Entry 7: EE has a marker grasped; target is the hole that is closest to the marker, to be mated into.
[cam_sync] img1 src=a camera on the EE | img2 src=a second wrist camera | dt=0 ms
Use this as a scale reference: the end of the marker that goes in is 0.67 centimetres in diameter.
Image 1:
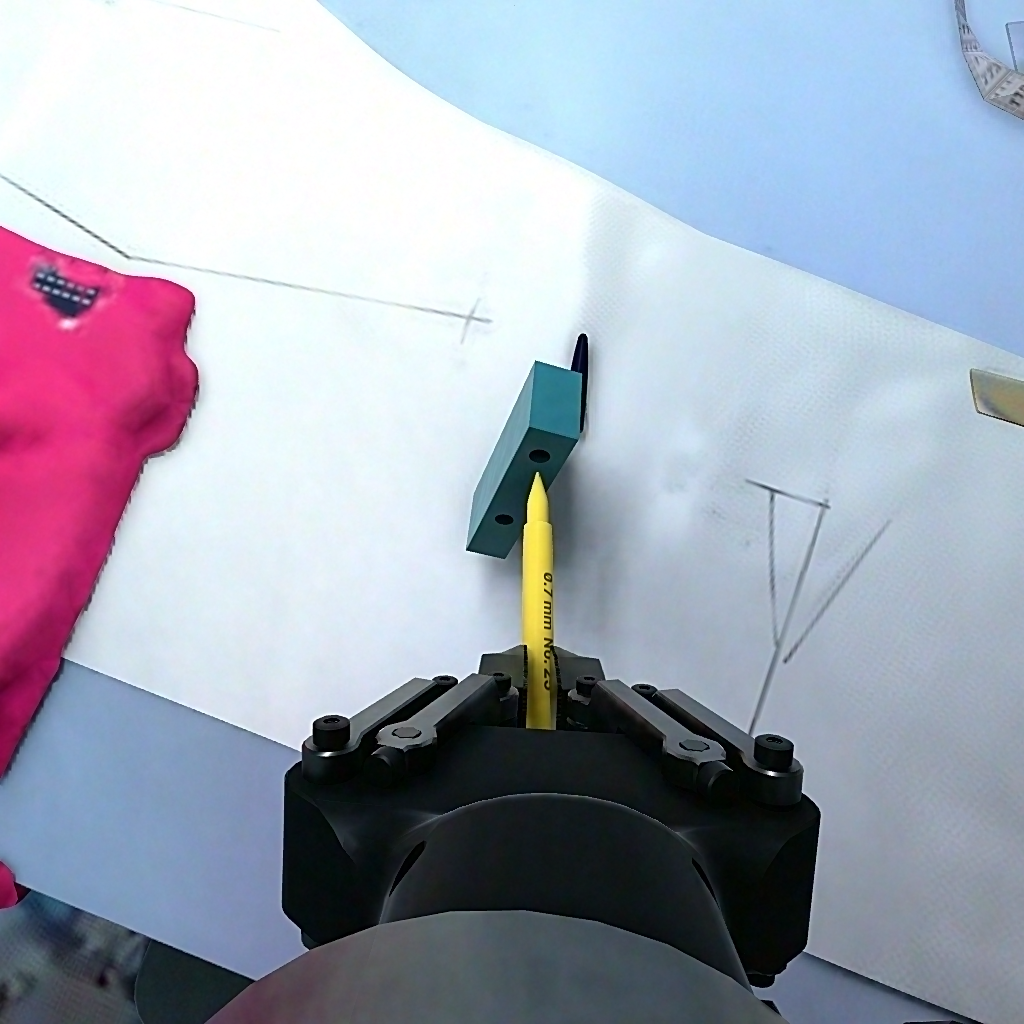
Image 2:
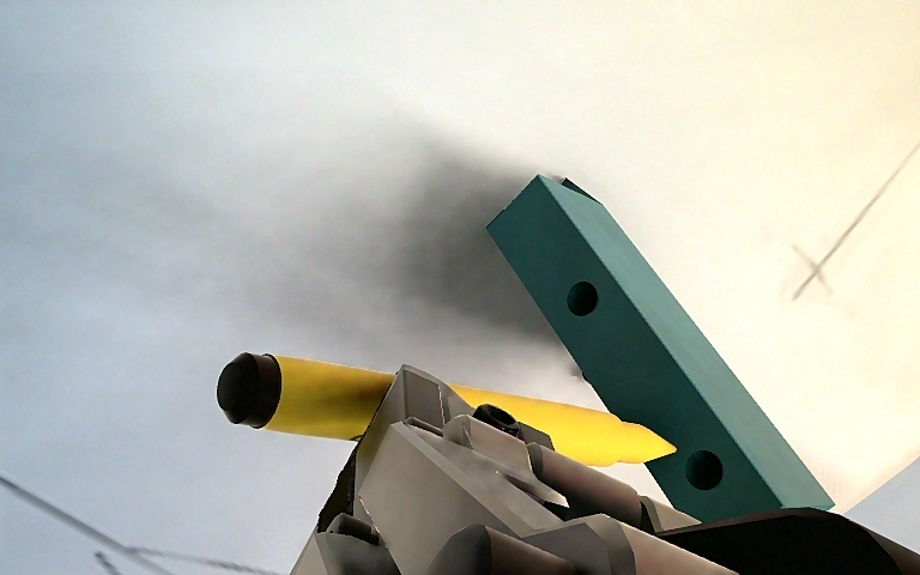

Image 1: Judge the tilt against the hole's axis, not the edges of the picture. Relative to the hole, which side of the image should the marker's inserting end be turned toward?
Right
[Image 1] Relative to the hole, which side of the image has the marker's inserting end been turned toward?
Left
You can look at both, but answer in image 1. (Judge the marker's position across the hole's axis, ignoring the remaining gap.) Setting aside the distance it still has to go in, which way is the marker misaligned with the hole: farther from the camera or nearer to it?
Farther
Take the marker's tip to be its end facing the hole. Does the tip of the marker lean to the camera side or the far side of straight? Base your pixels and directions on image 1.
It leans to the camera side, by 10°.
